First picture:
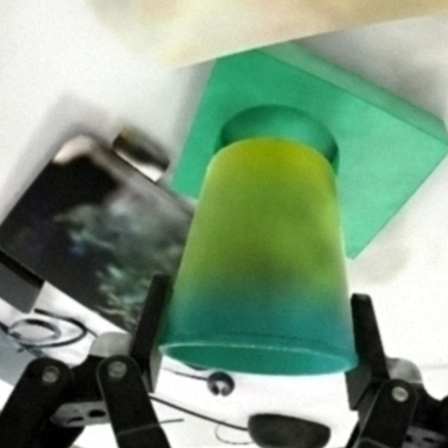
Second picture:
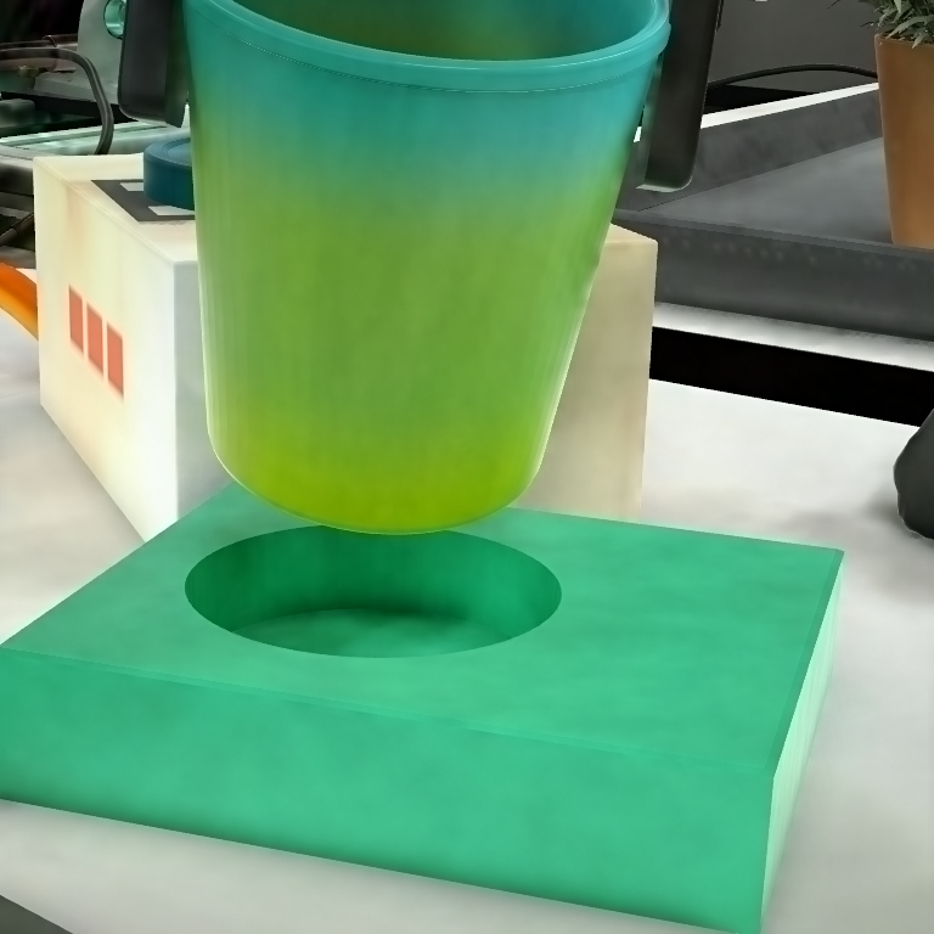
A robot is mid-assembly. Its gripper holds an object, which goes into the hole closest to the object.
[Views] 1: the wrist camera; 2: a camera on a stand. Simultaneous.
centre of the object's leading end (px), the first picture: (271,175)
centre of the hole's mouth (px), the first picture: (275,159)
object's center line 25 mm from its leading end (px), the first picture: (267,230)
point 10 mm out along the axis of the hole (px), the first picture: (273,173)
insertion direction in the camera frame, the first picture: [0.15, -0.67, 0.73]
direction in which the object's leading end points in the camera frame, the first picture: [0.08, -0.85, 0.51]
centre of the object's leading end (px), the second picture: (375,444)
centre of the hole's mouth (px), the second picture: (374,584)
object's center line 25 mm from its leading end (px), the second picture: (390,302)
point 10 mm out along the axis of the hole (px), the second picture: (375,522)
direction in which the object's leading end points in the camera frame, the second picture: [-0.12, 0.83, 0.55]
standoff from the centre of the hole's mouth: 20.3 mm
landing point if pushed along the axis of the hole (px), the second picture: (372,567)
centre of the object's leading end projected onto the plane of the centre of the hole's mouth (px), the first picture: (276,146)
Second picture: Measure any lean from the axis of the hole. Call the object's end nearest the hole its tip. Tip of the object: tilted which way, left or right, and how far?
4° to the left
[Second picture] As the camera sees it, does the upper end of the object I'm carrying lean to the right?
Yes
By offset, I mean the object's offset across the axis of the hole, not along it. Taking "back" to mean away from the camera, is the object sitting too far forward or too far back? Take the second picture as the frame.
too far back
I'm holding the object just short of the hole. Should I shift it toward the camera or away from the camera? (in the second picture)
I should shift it toward the camera.
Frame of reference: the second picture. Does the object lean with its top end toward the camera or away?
toward
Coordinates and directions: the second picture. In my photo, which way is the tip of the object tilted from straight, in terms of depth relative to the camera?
Away from the camera
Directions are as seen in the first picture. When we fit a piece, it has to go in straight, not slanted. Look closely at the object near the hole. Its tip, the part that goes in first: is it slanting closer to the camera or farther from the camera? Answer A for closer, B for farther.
A
